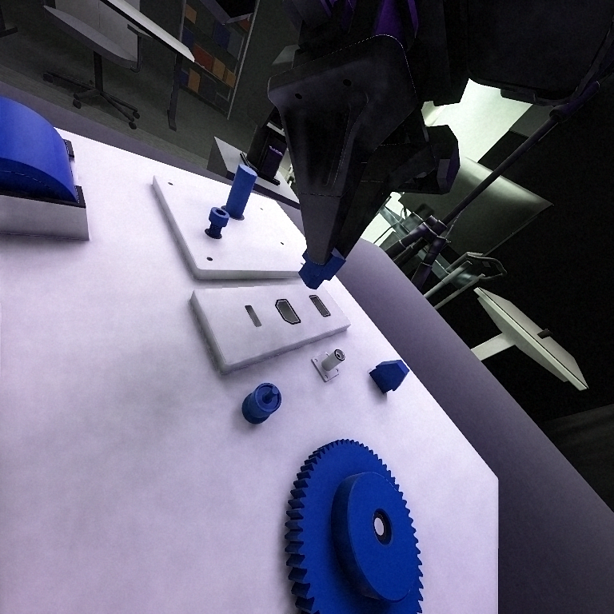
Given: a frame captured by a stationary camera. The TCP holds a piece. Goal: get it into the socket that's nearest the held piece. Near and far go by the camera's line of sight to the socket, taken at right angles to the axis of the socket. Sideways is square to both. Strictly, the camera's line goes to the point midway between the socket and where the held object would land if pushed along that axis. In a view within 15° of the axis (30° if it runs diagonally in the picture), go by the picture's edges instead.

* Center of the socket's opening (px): x=286, y=311
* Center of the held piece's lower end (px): x=306, y=280
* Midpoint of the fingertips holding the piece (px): x=324, y=264
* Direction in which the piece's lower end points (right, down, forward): [-0.55, 0.67, 0.49]
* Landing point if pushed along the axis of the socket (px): x=287, y=306
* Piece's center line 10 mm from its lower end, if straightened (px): x=314, y=268
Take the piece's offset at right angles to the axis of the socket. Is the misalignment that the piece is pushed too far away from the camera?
Yes
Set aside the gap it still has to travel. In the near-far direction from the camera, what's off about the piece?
It's too far from the camera.
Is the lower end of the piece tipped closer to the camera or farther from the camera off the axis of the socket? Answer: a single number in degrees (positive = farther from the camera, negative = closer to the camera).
-6
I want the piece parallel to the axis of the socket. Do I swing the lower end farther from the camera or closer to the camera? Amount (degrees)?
Farther, 6 degrees
